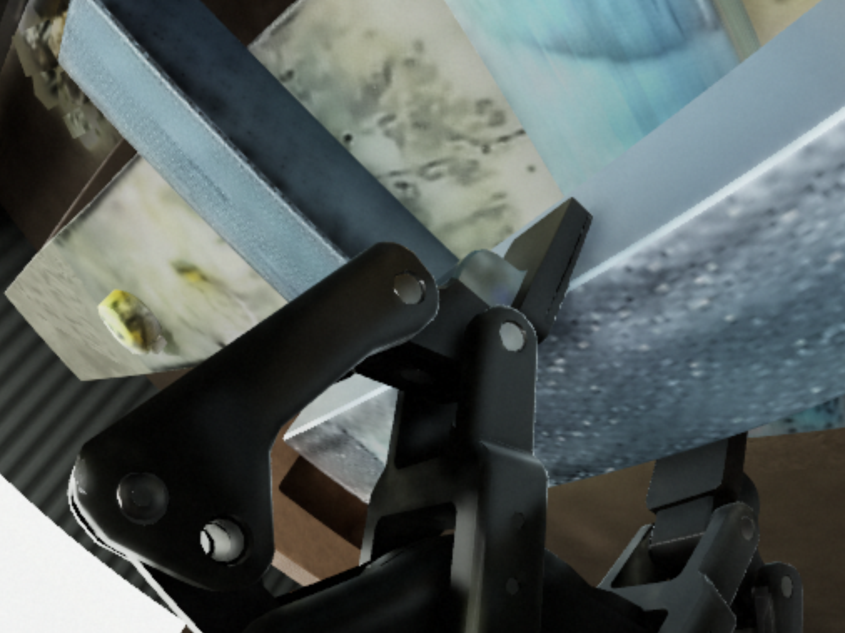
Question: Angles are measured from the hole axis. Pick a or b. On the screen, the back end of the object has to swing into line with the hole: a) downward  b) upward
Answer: a
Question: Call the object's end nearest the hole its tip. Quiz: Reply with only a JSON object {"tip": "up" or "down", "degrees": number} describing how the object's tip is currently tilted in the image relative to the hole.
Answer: {"tip": "down", "degrees": 5}
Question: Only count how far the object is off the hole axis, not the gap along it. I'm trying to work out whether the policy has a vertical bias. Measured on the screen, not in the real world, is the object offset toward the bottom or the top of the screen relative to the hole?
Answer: Top
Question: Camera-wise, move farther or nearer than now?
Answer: Farther
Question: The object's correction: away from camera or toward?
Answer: Away from the camera.
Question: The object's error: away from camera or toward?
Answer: Toward the camera.
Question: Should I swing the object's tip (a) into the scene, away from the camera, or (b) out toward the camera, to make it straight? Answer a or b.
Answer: b
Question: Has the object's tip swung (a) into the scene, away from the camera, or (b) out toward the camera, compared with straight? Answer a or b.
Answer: a
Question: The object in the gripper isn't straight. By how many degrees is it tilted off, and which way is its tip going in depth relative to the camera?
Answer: 3°, tip away from the camera
